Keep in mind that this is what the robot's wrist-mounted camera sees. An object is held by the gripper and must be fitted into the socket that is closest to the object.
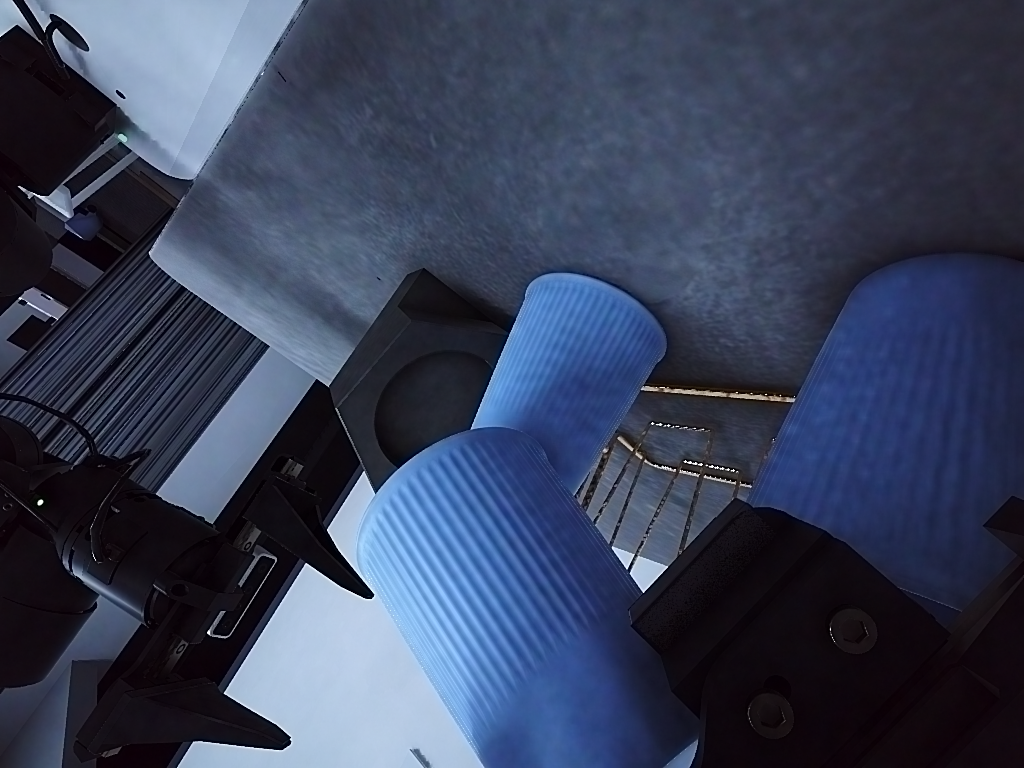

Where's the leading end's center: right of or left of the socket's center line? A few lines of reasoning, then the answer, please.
Leading end at (460, 514), socket at (445, 416)
Gap along the axis ≈ 112.3 mm
Pushed straight in, it lands at (400, 408)
Its miss has a component of 43.8 px left
Scale that way ≈ 1.65 px/mm
Offset = 43.8 / 1.65 = 26.5 mm
Final answer: left

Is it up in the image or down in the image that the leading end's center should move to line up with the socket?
down

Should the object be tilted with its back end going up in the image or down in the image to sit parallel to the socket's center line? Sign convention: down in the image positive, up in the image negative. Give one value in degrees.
-11

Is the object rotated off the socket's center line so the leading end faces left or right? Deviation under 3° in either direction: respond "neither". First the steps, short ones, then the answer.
Leading end at (460, 514)
50 mm back along its center line: (527, 615)
If it were straight, that would be at (509, 602)
The difference has a component of 21.2 px right
At about 3.0 px/mm, that's 21.2 / 3.0 = 7.1 mm
Its back end leans asin(7.1 / 50) = 8° that way, so its leading end points left
Final answer: left

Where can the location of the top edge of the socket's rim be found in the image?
(441, 350)

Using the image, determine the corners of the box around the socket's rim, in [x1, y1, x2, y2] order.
[374, 350, 509, 478]

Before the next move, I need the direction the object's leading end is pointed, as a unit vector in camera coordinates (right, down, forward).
[-0.52, -0.48, 0.71]

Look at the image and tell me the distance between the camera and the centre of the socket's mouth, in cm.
31.3 cm

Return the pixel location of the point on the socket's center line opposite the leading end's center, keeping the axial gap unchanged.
(520, 519)
